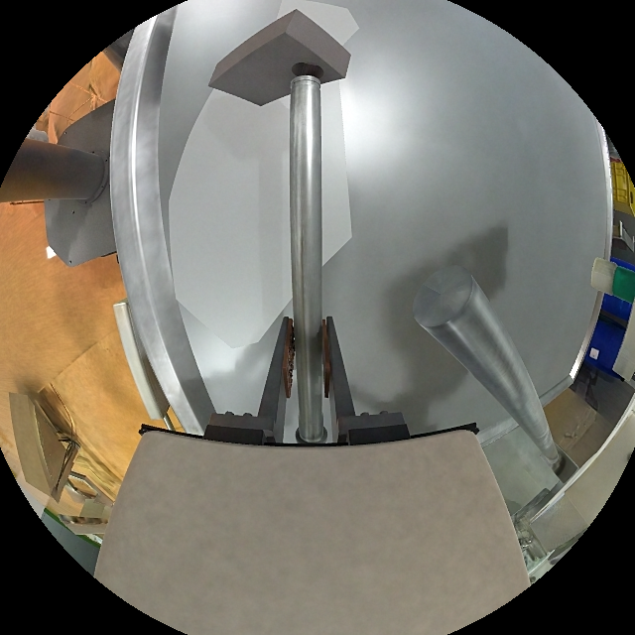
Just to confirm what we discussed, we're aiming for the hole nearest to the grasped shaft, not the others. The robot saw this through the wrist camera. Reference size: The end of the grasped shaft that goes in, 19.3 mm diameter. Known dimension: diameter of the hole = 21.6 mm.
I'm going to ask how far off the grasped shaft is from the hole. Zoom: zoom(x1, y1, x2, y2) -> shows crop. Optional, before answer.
zoom(230, 40, 370, 180)
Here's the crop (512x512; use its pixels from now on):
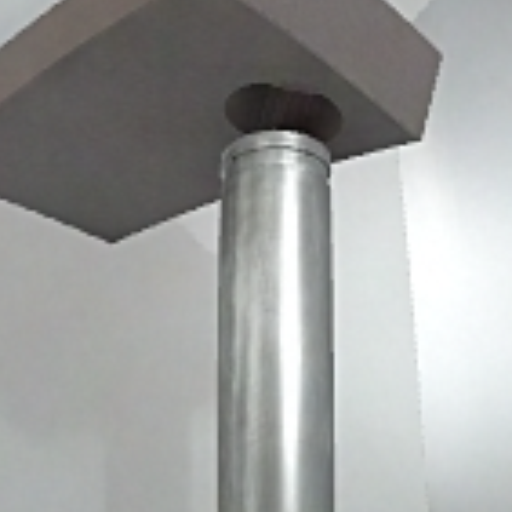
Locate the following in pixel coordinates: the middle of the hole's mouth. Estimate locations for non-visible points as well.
(283, 115)
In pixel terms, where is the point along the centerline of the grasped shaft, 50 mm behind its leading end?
(275, 382)
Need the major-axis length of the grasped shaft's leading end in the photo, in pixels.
109 px
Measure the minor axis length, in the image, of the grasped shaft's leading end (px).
54 px
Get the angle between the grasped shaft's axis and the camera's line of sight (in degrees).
54°
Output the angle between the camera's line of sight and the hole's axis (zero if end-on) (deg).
52°
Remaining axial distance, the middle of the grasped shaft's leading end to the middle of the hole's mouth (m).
0.0095 m
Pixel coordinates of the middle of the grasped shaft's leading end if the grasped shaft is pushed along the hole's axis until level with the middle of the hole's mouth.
(286, 120)
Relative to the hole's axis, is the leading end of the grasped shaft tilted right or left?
Left
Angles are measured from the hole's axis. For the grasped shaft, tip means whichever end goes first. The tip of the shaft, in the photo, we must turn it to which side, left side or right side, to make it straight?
right
